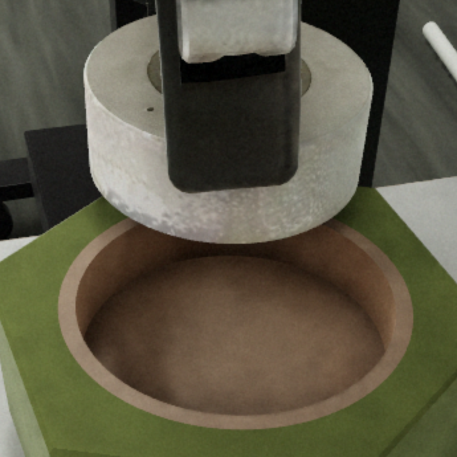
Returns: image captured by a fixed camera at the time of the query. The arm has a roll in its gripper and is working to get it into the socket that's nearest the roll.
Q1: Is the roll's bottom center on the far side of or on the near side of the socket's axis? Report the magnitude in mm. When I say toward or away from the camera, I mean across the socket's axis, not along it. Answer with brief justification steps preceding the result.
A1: Bottom at (225, 163), socket at (236, 299)
Gap along the axis ≈ 3.4 mm
Pushed straight in, it lands at (224, 177)
Its miss has a component of 120.3 px to the far side
Scale that way ≈ 3.14 px/mm
Offset = 120.3 / 3.14 = 38.3 mm
=> Far side, 38.3 mm
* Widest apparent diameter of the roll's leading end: 269 px
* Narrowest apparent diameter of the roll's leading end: 149 px
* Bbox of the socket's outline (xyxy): [75, 206, 396, 414]
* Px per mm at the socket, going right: 5.6
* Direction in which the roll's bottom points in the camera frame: [-0.06, 0.69, 0.72]
